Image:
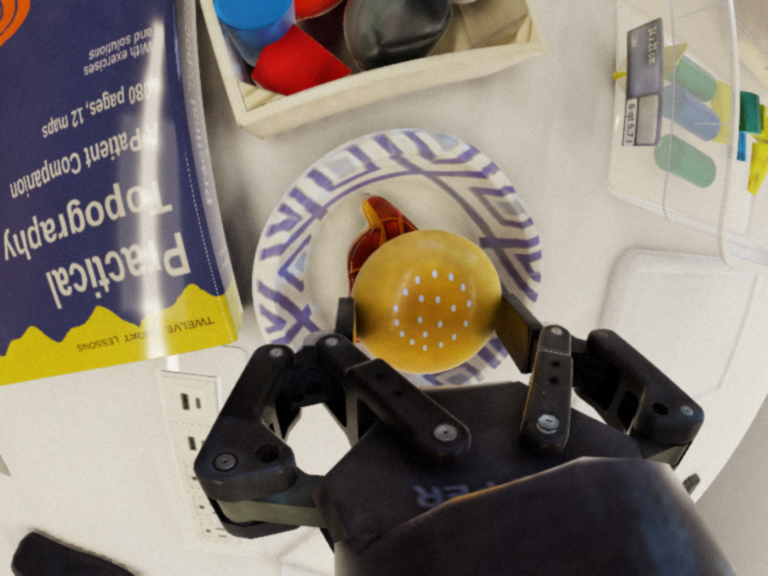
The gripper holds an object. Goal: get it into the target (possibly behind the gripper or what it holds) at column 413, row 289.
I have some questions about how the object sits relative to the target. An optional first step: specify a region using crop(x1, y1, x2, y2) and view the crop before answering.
crop(160, 60, 610, 510)
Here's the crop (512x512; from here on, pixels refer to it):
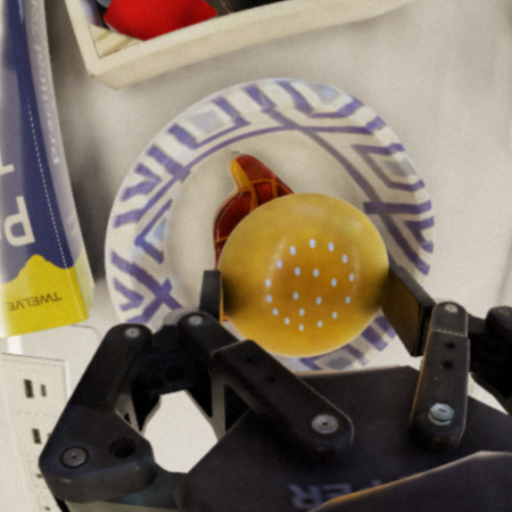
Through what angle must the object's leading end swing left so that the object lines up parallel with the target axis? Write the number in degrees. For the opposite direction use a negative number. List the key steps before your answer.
Leading end at (304, 278)
10 mm back along its center line: (309, 288)
If it were straight, that would be at (312, 288)
The difference has a component of 3.1 px left
At about 2.42 px/mm, that's 3.1 / 2.42 = 1.3 mm
Its tail end leans asin(1.3 / 10) = 7° that way, so its leading end points right
So: 7
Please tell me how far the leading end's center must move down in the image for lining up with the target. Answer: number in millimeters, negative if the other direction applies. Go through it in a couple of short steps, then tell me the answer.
Leading end at (304, 278), target at (288, 260)
Gap along the axis ≈ 8.7 mm
Pushed straight in, it lands at (298, 271)
Its miss has a component of 11.5 px down in the image
Scale that way ≈ 2.19 px/mm
Offset = 11.5 / 2.19 = 5.3 mm
So: -5.3
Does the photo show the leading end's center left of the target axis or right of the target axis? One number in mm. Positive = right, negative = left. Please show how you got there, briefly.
Leading end at (304, 278), target at (288, 260)
Gap along the axis ≈ 8.7 mm
Pushed straight in, it lands at (298, 271)
Its miss has a component of 10.7 px right
Scale that way ≈ 2.24 px/mm
Offset = 10.7 / 2.24 = 4.8 mm
So: 4.8
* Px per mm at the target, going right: 2.3
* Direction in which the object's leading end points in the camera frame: [-0.07, -0.33, 0.94]
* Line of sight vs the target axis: 25°
